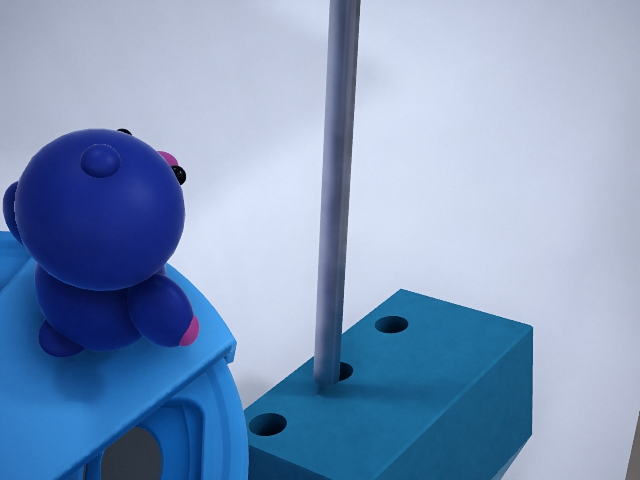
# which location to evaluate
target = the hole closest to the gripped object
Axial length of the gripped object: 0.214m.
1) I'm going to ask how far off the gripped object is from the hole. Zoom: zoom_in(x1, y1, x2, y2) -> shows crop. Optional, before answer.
zoom_in(250, 300, 430, 480)
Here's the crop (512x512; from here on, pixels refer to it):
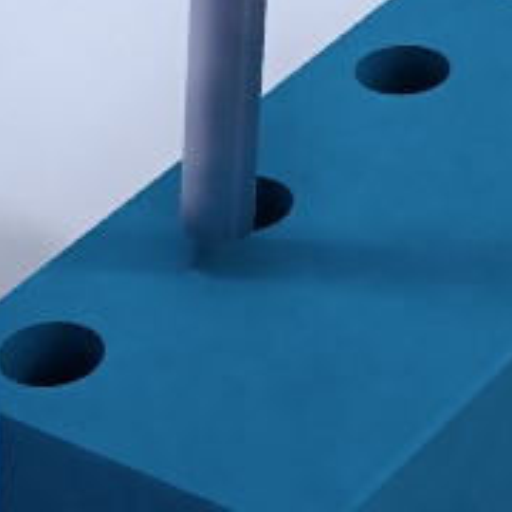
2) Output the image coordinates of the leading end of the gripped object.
(216,223)
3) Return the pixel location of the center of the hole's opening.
(237,202)
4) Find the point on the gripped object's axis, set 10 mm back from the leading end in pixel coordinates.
(226,119)
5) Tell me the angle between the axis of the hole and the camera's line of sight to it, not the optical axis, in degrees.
57.0
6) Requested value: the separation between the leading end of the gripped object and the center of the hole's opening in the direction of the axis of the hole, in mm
3
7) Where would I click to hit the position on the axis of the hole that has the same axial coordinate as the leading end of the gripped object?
(235,171)
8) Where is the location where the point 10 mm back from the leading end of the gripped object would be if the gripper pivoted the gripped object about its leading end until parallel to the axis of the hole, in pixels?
(206,117)
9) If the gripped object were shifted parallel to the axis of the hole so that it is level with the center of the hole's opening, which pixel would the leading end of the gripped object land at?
(219,255)
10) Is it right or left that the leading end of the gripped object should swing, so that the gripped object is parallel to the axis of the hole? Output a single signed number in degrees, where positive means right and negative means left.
8.6
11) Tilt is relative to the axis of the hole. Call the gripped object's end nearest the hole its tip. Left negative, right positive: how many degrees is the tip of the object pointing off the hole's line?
-8.6°
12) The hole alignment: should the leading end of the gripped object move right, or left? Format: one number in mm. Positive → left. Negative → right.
-2
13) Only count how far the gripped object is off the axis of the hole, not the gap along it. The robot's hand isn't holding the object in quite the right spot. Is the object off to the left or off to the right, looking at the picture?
It's off to the left.
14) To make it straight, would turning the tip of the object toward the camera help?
Yes
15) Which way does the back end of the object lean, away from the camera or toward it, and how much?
Toward the camera, 2.7 degrees.
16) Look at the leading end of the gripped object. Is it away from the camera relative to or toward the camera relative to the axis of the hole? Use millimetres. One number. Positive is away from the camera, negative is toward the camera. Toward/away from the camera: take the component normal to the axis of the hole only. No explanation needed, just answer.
-8
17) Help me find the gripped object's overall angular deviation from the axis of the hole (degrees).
9.0
